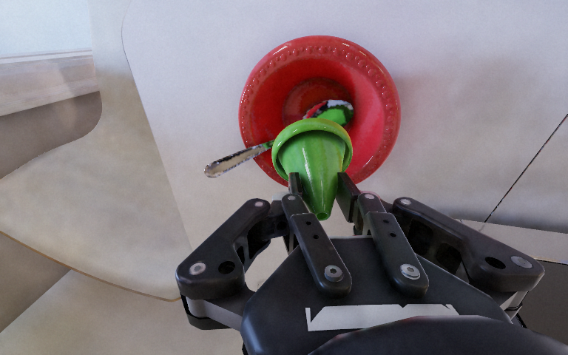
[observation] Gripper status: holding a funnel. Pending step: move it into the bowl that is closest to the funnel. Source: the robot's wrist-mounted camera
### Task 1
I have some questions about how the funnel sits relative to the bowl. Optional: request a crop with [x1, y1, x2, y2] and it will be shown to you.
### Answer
[170, 0, 460, 290]
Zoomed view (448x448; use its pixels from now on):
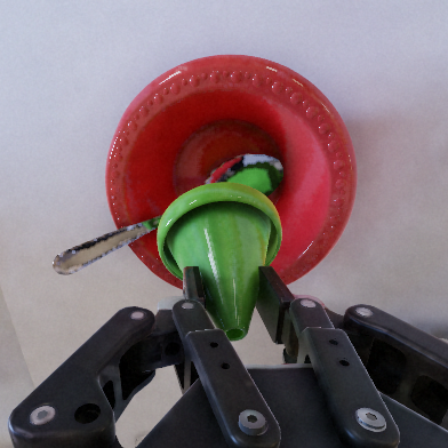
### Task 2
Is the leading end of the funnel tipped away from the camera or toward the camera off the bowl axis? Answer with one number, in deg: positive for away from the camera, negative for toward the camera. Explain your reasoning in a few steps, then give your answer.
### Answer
Leading end at (217, 234)
50 mm back along its center line: (229, 300)
If it were straight, that would be at (205, 283)
The difference has a component of 13.5 px away from the camera
At about 1.69 px/mm, that's 13.5 / 1.69 = 8.0 mm
Its back end leans asin(8.0 / 50) = 9° that way, so its leading end points toward the camera
So: -9
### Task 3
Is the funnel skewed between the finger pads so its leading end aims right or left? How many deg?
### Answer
0°
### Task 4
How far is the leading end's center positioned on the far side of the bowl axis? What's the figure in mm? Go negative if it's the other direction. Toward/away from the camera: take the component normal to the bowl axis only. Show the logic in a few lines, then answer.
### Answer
Leading end at (217, 234), bowl at (219, 205)
Gap along the axis ≈ 17.6 mm
Pushed straight in, it lands at (220, 221)
Its miss has a component of 15.5 px away from the camera
Scale that way ≈ 1.51 px/mm
Offset = 15.5 / 1.51 = 10.3 mm
So: 10.3
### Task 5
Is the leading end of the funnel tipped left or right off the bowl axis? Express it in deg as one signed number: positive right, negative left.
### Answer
-15
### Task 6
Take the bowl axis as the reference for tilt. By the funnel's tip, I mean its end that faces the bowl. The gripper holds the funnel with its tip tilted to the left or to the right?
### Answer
The tip is tilted to the left.
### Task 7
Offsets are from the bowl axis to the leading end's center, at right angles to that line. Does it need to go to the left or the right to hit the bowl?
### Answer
left
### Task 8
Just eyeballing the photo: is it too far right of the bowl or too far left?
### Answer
It's too far right.
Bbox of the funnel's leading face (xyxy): [157, 181, 278, 275]
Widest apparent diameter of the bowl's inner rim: 225 px
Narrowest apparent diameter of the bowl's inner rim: 214 px
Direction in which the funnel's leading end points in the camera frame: [-0.02, -0.72, 0.69]
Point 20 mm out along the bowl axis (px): (216, 218)
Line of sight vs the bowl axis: 23°
